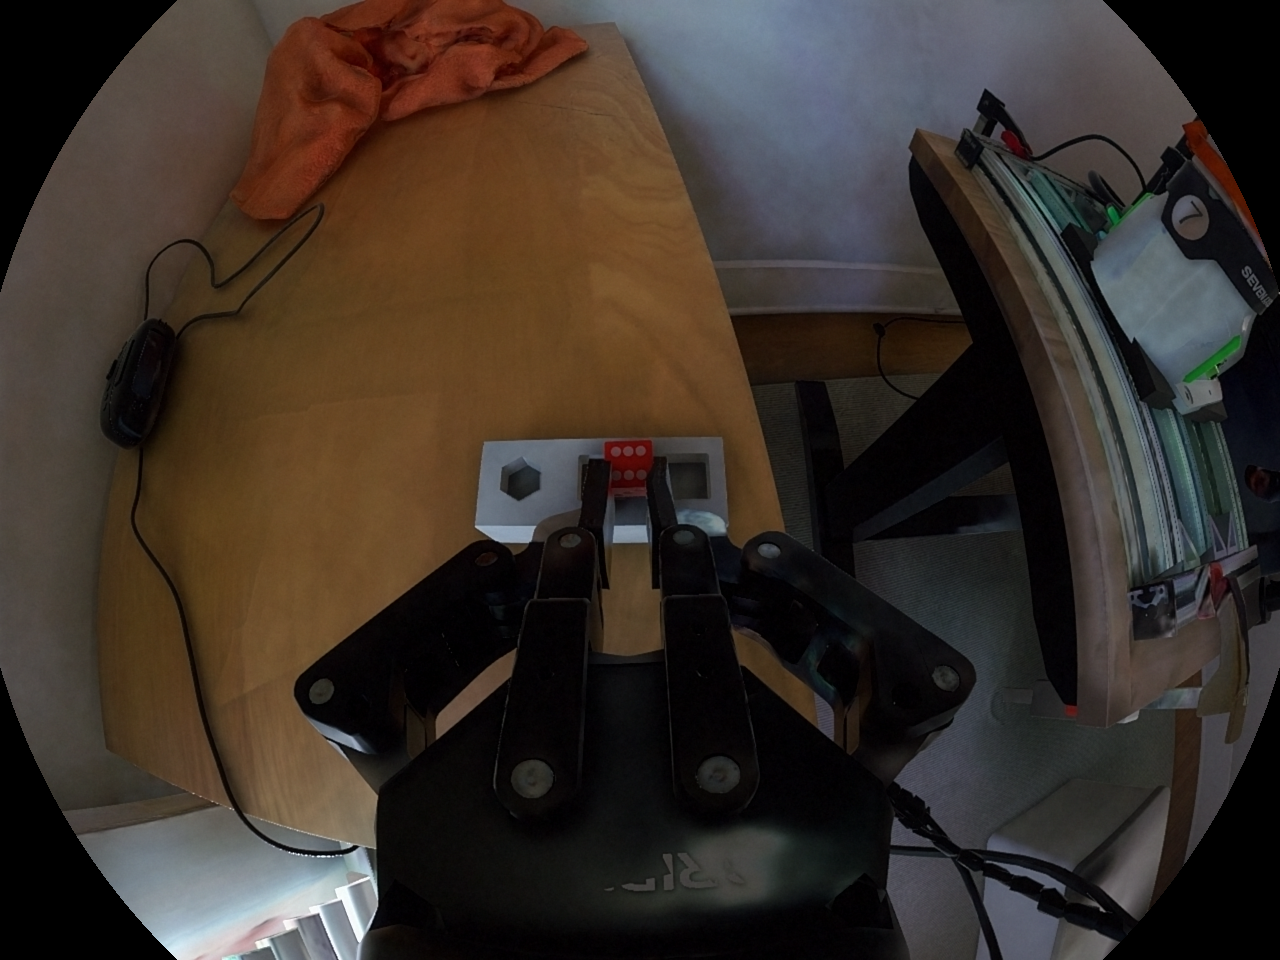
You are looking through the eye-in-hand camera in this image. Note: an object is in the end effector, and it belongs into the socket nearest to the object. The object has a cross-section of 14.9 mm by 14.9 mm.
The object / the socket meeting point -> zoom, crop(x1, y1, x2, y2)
crop(530, 380, 710, 560)
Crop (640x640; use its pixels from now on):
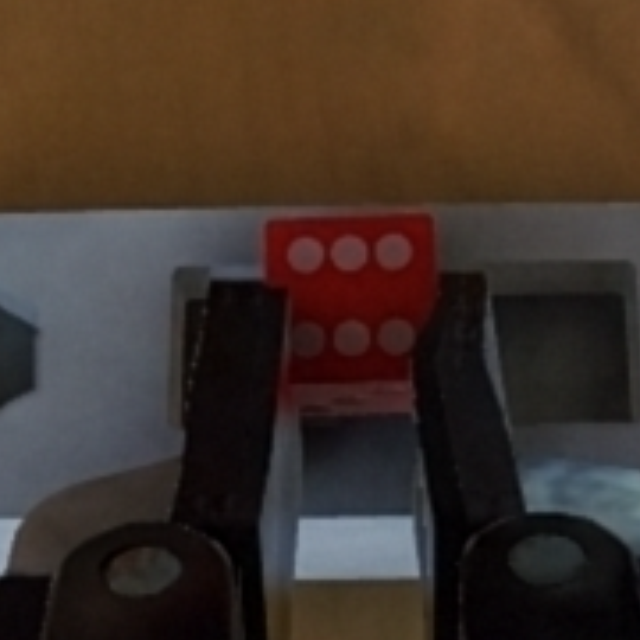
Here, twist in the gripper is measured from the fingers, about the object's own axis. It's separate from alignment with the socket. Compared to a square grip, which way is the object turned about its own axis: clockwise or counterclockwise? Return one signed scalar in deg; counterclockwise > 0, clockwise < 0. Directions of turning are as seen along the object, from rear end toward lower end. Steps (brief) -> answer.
Across its lower end, its midline runs from x=277, y=340 to x=436, y=334
Square in the fingers, that would run from x=277, y=340 to x=436, y=334
So it's rolled about 0°
Answer: 0
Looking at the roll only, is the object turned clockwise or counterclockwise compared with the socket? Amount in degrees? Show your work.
Across its lower end, its midline runs from x=277, y=340 to x=436, y=334
Matched to the socket, that would run from x=277, y=339 to x=436, y=336
So it's rolled about 1° counterclockwise
Answer: counterclockwise, 1°
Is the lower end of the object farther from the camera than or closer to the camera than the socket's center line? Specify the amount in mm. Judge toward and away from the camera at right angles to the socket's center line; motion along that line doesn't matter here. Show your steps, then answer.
Lower end at x=356, y=337, socket at x=255, y=345
Gap along the axis ≈ 3.6 mm
Pushed straight in, it lands at x=358, y=350
Its miss has a component of 23.4 px closer to the camera
Scale that way ≈ 9.8 px/mm
Offset = 23.4 / 9.8 = 2.4 mm
Answer: closer, 2.4 mm
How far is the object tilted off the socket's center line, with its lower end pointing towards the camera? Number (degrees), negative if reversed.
-5
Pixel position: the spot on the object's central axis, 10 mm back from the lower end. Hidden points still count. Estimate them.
x=352, y=310
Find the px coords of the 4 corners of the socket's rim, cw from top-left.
x=172, y=266, x=342, y=263, x=342, y=427, x=166, y=429
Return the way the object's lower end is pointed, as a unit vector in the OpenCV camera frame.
[0.02, 0.23, 0.97]
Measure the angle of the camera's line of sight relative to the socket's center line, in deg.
20°
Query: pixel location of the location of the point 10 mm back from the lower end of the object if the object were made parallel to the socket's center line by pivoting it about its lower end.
x=353, y=299
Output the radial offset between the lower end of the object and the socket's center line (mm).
9.9 mm
